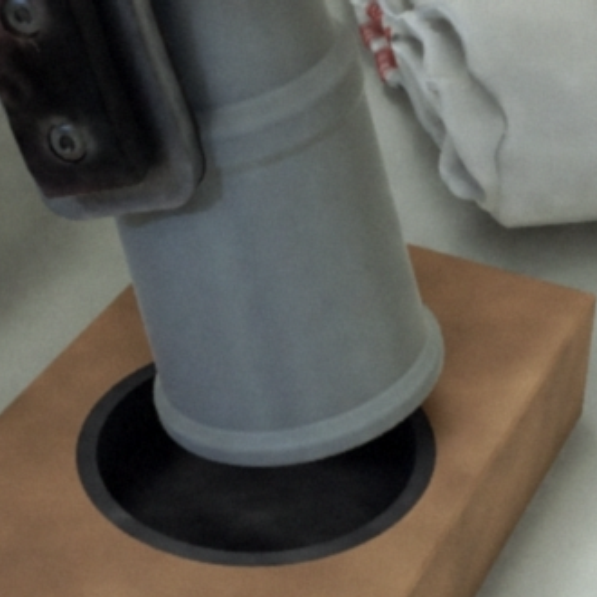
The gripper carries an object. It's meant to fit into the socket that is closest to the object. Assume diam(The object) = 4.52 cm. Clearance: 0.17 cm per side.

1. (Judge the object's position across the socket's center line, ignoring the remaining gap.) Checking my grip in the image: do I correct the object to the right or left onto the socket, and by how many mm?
Left, 6.8 mm

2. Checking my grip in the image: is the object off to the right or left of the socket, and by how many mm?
Right, 6.8 mm

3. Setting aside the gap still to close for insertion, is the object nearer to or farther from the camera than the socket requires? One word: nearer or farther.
farther

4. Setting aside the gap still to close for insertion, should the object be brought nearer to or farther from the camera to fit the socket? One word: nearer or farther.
nearer

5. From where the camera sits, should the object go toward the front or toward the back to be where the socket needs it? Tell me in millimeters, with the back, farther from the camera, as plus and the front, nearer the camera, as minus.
-8.8 mm

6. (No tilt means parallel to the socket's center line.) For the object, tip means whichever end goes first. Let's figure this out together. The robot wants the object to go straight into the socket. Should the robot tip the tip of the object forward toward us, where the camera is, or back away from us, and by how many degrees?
Back away from us, 3 degrees.

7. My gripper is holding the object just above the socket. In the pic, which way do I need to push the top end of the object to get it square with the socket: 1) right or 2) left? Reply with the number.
1
